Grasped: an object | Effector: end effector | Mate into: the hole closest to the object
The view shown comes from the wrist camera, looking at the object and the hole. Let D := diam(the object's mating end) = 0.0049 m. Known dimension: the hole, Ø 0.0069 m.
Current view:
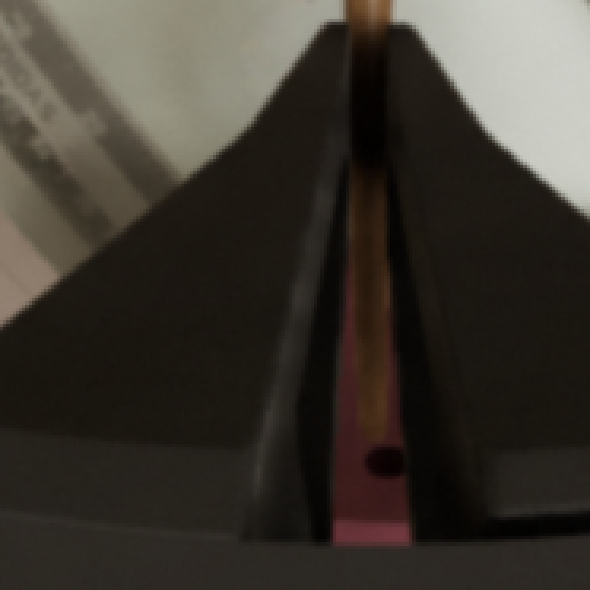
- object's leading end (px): (374, 436)
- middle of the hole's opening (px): (387, 462)
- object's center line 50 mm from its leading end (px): (369, 122)
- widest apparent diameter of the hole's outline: 48 px
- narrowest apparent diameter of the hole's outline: 31 px
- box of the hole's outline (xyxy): [363, 446, 411, 477]
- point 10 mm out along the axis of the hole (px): (386, 412)
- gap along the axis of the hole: 5.1 mm
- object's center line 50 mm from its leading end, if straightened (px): (365, 128)
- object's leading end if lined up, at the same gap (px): (386, 437)
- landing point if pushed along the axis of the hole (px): (375, 461)
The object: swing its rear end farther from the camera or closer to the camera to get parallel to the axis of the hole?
closer
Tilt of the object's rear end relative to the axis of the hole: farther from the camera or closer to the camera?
farther
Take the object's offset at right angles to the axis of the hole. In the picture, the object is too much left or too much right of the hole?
Too much left
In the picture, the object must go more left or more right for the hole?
More right
